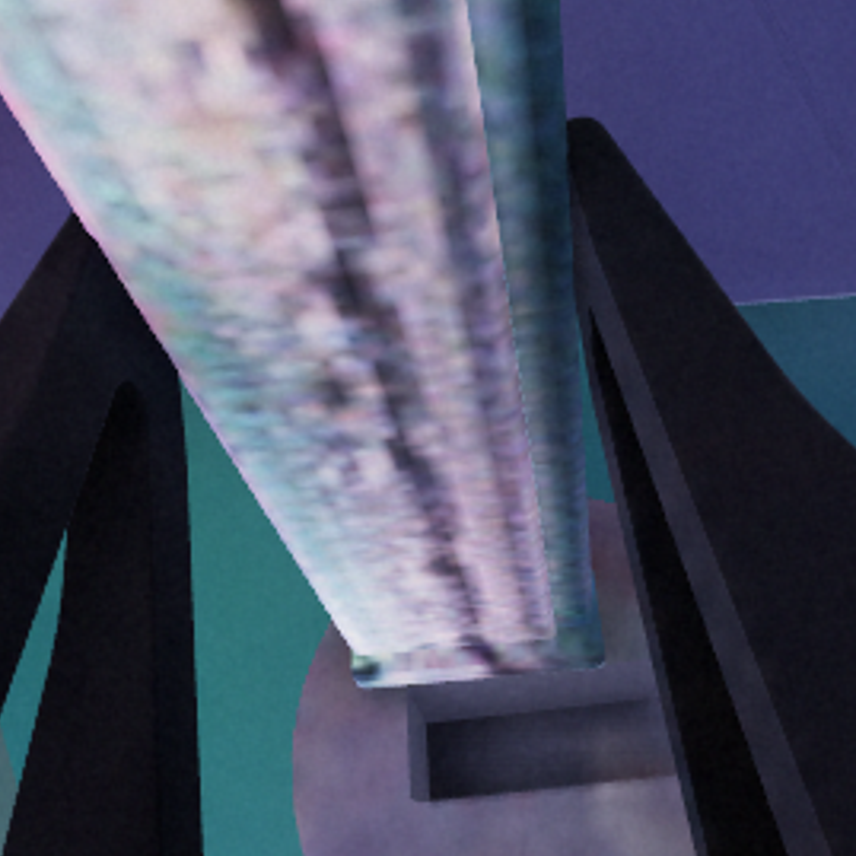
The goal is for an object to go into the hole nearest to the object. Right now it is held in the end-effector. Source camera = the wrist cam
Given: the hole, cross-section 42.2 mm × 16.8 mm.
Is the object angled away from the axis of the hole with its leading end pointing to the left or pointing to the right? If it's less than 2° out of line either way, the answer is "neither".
neither
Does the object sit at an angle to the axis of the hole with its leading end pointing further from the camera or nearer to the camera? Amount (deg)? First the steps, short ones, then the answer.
If it were straight, the object would be seen about 22° from end-on
It's seen about 19° from end-on
Its tail end leans 22 - 19 = 3° nearer to the camera, so its leading end points further from the camera
Answer: Further, 3°
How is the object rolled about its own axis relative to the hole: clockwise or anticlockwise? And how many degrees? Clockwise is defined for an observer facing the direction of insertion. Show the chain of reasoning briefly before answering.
Across its leading end, its midline runs from [358, 645] to [599, 624]
Matched to the hole, that would run from [358, 648] to [599, 621]
So it's rolled about 1° clockwise
Answer: Clockwise, 1°
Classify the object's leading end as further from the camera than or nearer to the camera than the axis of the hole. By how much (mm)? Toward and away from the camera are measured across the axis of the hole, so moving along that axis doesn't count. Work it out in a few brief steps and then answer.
Leading end at [477, 634], hole at [543, 728]
Gap along the axis ≈ 1.2 mm
Pushed straight in, it lands at [478, 637]
Its miss has a component of 107.1 px further from the camera
Scale that way ≈ 6.48 px/mm
Offset = 107.1 / 6.48 = 16.5 mm
Answer: Further, 16.5 mm
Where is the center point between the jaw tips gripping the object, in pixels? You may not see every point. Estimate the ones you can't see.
[346, 195]
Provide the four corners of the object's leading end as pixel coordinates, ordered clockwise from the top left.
[359, 602], [592, 580], [606, 669], [358, 690]
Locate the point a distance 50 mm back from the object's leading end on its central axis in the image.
[435, 502]
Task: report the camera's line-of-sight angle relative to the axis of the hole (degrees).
17°
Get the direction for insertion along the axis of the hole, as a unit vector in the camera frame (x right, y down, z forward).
[0.18, 0.67, 0.72]
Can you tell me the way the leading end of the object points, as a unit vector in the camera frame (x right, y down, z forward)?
[0.15, 0.63, 0.76]
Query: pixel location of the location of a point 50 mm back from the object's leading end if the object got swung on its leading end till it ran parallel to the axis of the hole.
[423, 484]
